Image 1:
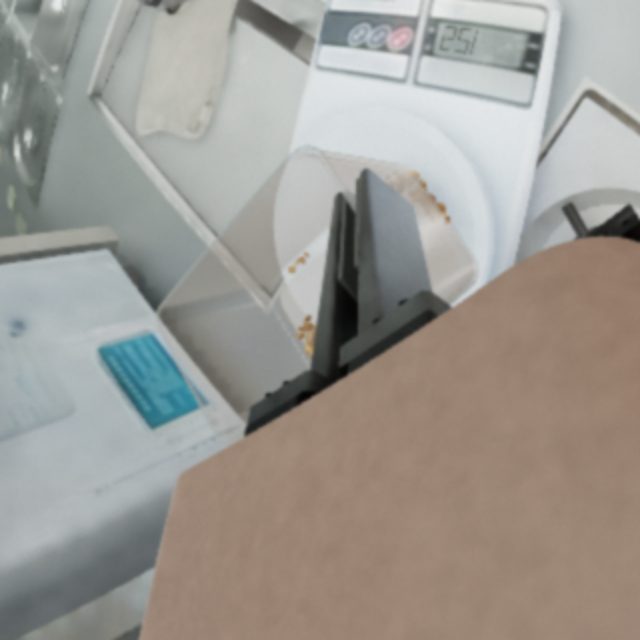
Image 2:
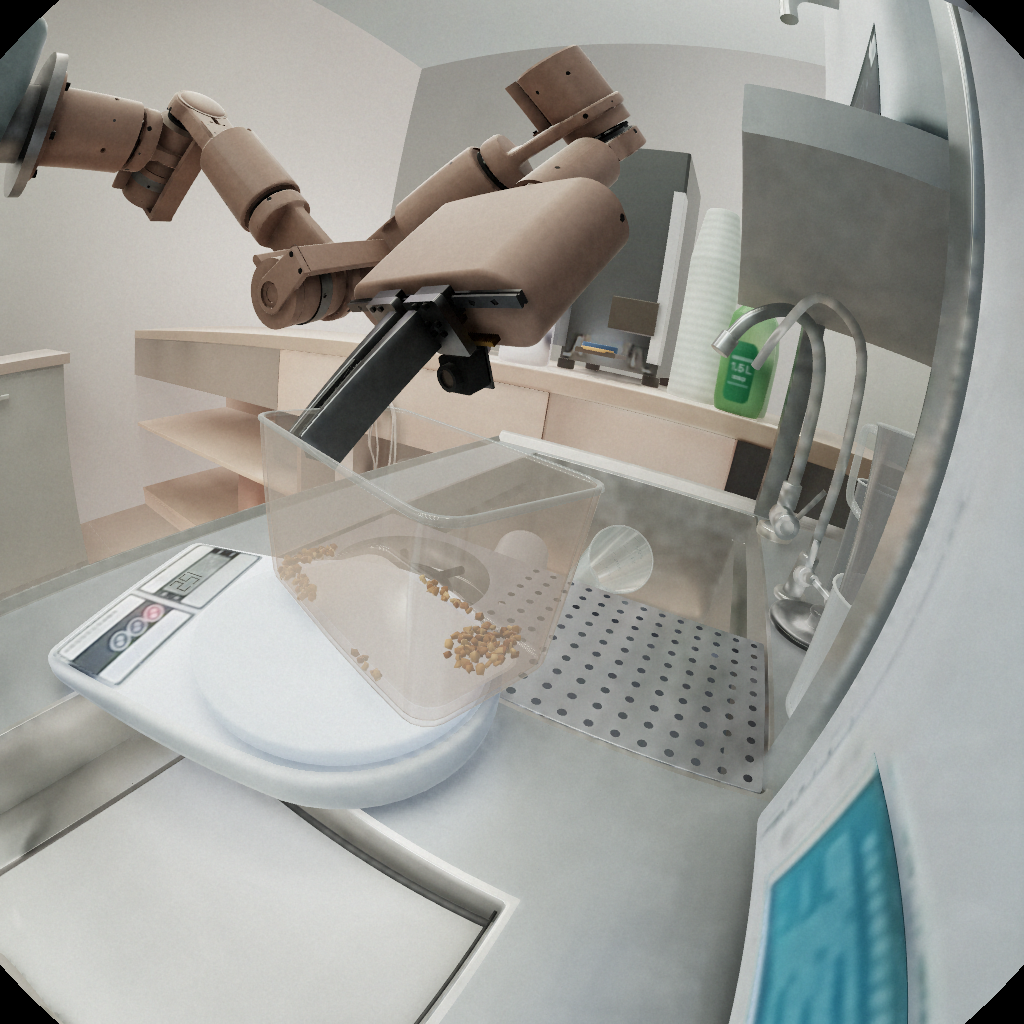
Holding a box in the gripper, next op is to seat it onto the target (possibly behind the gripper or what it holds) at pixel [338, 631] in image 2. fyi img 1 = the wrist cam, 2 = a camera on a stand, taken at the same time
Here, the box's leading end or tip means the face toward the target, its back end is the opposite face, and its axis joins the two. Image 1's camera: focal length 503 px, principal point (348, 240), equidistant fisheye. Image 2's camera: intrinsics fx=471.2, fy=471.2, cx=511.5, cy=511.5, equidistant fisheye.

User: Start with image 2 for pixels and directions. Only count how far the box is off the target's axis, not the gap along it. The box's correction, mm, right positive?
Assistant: -25.4 mm
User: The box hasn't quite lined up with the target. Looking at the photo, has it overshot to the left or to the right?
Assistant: It has overshot to the right.
